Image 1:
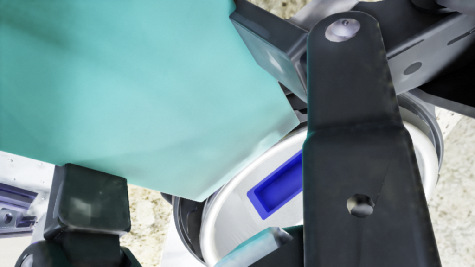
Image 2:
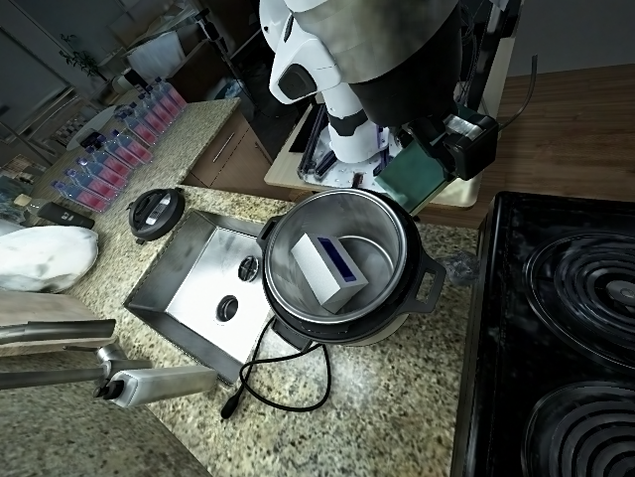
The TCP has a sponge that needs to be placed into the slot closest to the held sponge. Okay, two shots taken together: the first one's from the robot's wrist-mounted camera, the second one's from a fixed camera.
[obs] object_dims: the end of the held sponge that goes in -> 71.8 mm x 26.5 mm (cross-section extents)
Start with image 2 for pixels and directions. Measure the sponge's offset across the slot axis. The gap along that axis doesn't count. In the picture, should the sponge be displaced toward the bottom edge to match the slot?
Yes

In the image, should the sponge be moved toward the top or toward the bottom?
Bottom

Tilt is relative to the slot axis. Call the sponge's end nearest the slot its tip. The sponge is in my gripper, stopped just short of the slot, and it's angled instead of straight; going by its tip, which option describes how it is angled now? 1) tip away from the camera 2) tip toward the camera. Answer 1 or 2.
2

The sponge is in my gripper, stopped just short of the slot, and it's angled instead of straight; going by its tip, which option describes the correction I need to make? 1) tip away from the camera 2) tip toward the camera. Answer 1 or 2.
1

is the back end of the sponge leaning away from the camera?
yes
